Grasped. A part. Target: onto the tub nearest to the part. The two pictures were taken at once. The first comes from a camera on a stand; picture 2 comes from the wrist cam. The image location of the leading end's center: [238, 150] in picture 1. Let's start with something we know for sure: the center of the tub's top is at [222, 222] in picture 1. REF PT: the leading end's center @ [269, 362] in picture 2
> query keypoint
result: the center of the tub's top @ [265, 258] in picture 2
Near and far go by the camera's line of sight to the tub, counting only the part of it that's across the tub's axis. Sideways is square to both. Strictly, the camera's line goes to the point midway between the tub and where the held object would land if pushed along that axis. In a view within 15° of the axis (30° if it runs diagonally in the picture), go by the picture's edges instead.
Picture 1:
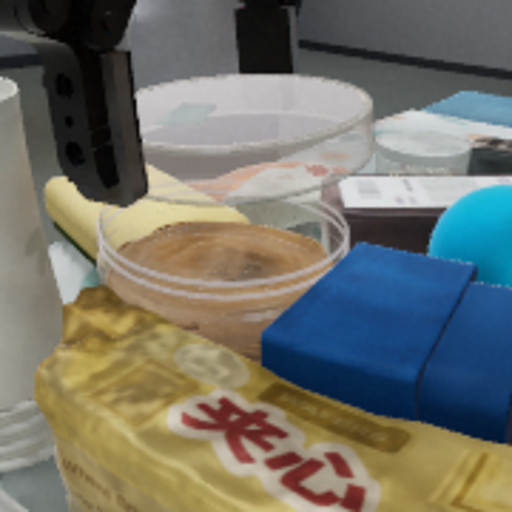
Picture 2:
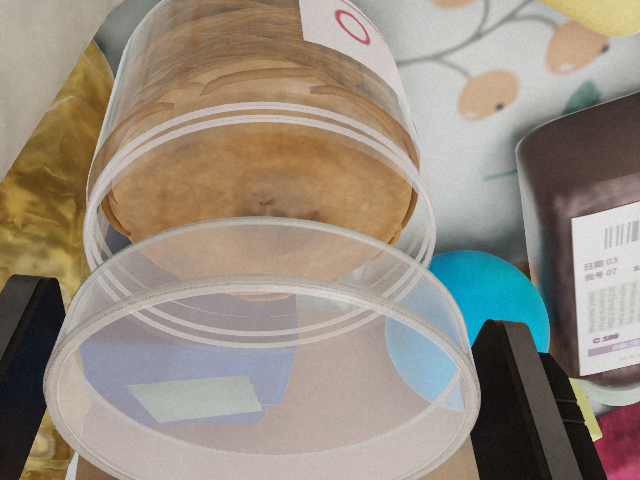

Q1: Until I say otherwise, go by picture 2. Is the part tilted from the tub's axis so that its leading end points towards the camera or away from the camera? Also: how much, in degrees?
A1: away, 5°

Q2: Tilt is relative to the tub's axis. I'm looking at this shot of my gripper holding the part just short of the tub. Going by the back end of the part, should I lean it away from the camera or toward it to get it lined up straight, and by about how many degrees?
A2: Away from the camera, 5°

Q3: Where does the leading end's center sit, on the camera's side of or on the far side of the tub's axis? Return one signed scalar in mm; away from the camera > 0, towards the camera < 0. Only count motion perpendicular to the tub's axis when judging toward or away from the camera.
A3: 5.7
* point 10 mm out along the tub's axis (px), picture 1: [221, 192]
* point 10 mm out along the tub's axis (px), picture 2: [266, 293]
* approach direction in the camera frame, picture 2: [-0.08, -0.75, 0.66]
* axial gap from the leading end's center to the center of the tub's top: 24.2 mm
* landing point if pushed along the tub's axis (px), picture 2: [266, 273]
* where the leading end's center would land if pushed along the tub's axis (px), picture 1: [239, 225]
